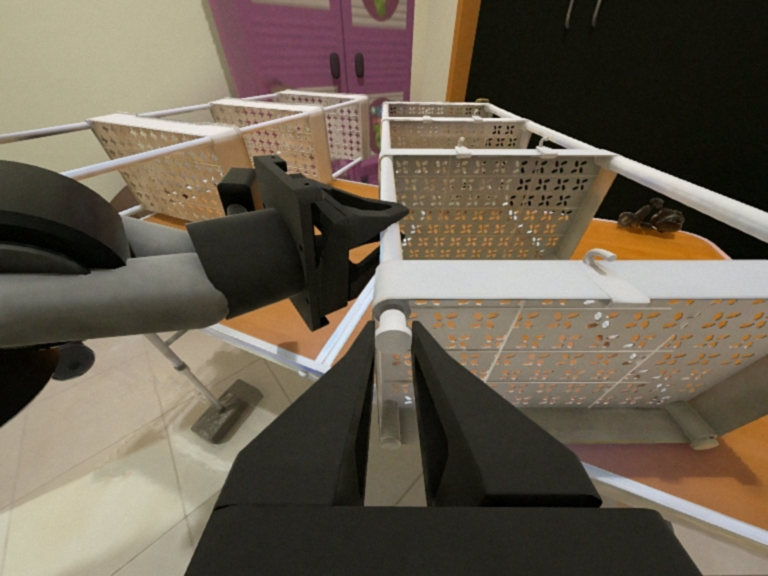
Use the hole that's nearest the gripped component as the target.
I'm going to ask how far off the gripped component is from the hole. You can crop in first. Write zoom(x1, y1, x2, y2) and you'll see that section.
zoom(330, 260, 430, 360)
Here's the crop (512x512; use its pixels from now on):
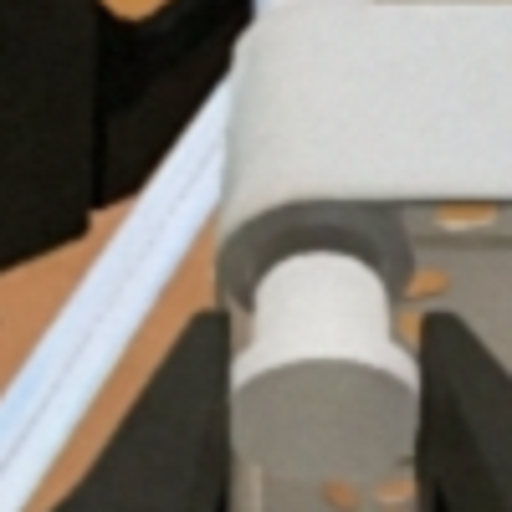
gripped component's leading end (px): (320, 294)
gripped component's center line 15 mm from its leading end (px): (323, 416)
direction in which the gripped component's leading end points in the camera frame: [0.00, -0.65, 0.76]
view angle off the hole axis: 47°

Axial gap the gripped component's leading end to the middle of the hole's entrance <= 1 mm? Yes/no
yes
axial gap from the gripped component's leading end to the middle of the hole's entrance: 0.7 mm
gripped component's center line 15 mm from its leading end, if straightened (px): (324, 418)
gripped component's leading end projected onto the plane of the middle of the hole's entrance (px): (319, 288)

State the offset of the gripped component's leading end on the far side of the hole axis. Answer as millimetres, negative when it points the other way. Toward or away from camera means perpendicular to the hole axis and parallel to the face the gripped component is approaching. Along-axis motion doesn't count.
2.2

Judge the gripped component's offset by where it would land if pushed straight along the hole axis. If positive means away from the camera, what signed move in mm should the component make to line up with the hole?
-2.2 mm

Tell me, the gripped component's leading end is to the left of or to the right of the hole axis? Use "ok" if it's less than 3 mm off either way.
ok
